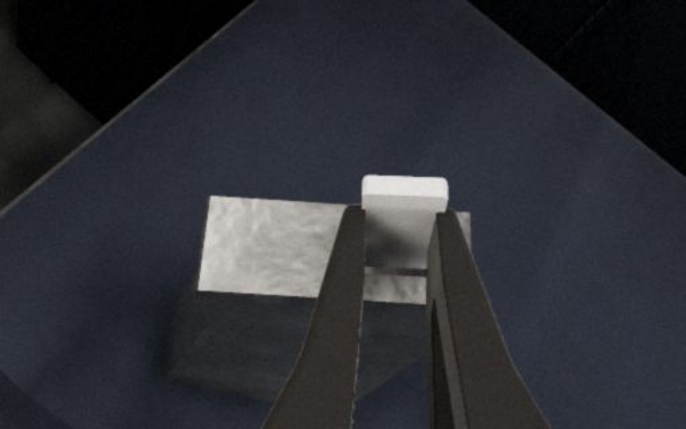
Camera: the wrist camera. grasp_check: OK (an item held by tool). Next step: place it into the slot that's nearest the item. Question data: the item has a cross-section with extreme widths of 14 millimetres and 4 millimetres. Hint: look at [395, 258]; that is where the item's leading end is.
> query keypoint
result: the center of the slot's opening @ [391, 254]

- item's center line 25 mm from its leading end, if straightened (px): [413, 206]
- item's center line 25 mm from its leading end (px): [404, 194]
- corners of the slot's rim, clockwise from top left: [345, 230], [438, 236], [438, 277], [343, 272]
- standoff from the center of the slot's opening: 2.1 mm
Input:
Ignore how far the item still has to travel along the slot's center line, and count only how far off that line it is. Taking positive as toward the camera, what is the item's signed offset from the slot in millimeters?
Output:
+1.5 mm
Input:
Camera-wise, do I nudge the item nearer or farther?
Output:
farther
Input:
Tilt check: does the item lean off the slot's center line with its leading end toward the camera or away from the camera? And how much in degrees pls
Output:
toward, 4.0 degrees
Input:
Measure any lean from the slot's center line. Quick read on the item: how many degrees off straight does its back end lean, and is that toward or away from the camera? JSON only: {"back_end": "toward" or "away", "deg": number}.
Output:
{"back_end": "away", "deg": 4.0}
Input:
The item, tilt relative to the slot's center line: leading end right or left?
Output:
right
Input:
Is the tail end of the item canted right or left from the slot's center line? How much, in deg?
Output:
left, 4.8 degrees
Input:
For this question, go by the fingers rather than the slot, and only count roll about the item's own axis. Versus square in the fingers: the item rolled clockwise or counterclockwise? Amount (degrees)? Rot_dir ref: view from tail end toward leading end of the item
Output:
clockwise, 0.6 degrees
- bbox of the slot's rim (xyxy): [343, 230, 438, 277]
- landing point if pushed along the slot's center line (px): [394, 262]
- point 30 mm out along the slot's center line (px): [412, 189]
